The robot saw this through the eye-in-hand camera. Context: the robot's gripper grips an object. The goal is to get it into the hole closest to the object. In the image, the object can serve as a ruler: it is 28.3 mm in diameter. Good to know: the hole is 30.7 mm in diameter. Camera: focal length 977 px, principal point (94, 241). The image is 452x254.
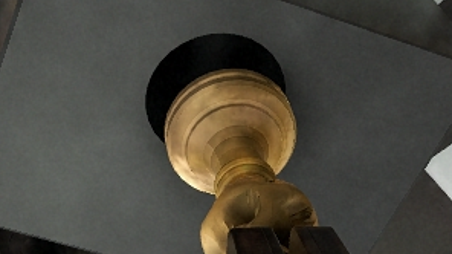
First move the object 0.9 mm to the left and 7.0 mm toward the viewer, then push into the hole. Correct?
Yes. It's already straight, so go ahead.
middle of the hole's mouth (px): (215, 98)
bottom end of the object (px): (227, 125)
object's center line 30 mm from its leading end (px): (249, 197)
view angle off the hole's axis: 30°
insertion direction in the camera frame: [-0.04, -0.59, 0.80]
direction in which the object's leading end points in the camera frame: [-0.03, -0.57, 0.82]
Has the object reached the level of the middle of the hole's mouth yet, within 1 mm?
yes
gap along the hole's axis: 0.7 mm
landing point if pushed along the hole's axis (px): (226, 123)
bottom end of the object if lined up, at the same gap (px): (215, 100)
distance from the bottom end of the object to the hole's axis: 7.0 mm
